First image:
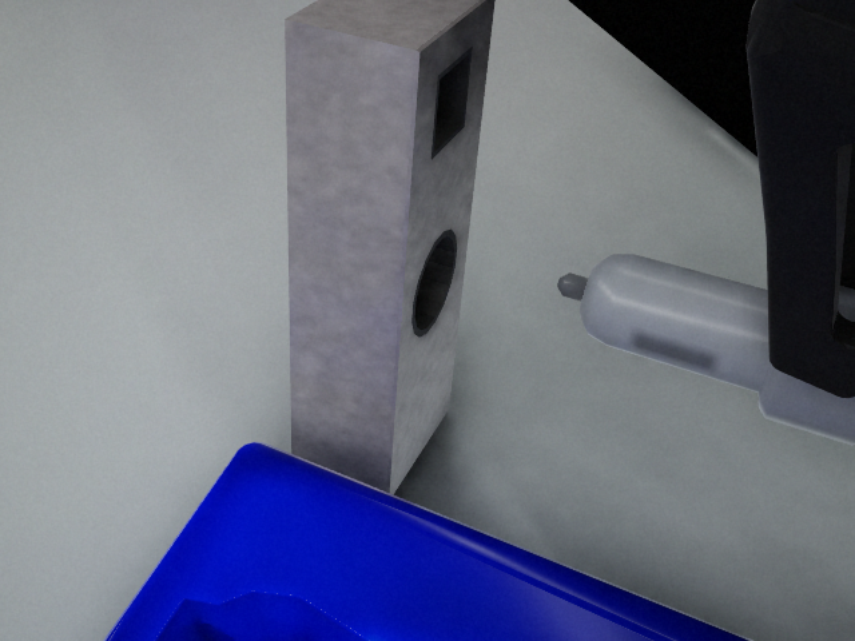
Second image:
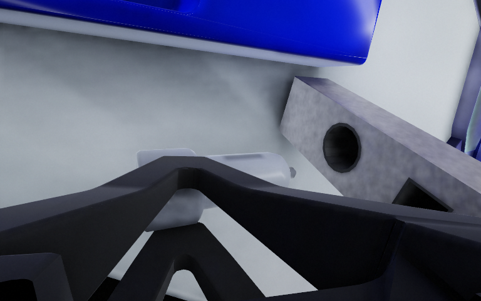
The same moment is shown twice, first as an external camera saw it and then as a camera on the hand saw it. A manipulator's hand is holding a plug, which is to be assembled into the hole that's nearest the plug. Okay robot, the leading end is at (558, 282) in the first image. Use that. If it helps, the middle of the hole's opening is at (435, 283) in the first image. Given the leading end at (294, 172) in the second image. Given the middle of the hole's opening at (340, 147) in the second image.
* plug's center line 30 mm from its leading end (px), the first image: (711, 326)
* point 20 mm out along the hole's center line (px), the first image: (531, 313)
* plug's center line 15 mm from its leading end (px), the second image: (263, 175)
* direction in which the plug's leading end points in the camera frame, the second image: [0.91, -0.05, 0.42]
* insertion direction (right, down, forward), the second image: [0.91, -0.05, 0.42]
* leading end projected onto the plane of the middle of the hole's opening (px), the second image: (335, 168)
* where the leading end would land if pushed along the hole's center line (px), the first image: (454, 251)
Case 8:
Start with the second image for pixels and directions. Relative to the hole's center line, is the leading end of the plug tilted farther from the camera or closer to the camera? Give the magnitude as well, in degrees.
0 degrees
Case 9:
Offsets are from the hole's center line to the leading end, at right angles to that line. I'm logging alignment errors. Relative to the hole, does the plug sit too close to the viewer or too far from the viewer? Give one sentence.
It sits too far from the viewer.
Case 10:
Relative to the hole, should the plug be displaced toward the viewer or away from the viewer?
Toward the viewer
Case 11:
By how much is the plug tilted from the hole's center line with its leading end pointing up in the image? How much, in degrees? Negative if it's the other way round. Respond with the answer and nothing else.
0
